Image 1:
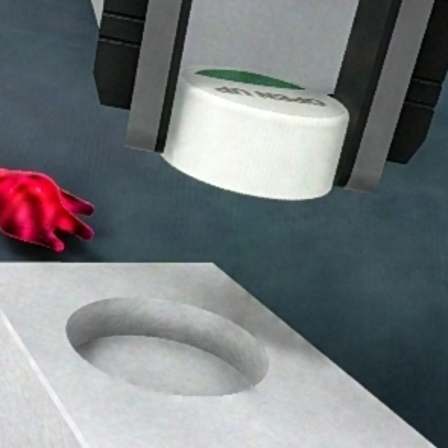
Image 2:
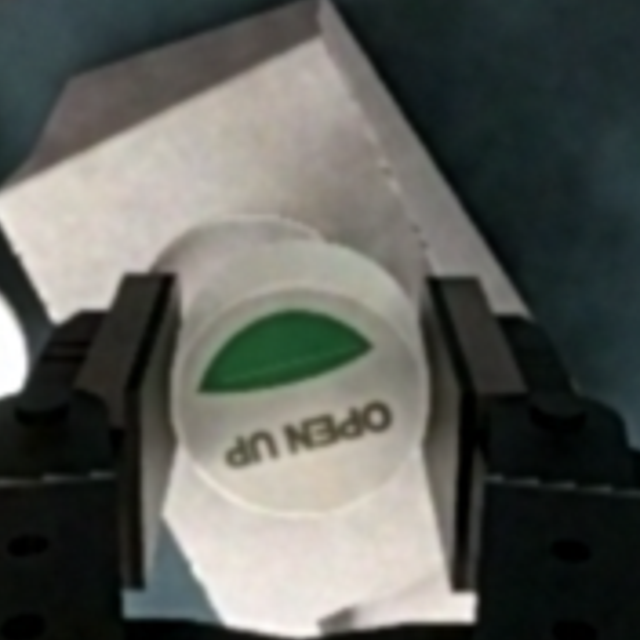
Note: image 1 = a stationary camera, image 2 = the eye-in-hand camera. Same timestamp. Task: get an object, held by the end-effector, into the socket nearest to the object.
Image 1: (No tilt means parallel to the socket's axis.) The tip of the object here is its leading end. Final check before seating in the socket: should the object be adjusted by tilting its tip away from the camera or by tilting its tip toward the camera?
It should be adjusted by tilting its tip 4° toward the camera.

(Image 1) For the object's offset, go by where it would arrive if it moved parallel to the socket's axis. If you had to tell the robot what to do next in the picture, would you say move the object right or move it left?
I'd say move it left.

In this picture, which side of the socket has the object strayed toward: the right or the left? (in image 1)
It has strayed toward the right.

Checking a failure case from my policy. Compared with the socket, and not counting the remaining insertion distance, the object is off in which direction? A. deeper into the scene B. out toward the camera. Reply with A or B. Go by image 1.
A

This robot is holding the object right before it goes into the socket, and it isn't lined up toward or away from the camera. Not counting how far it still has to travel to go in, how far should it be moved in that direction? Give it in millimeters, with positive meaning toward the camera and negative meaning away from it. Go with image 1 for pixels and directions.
+8.5 mm
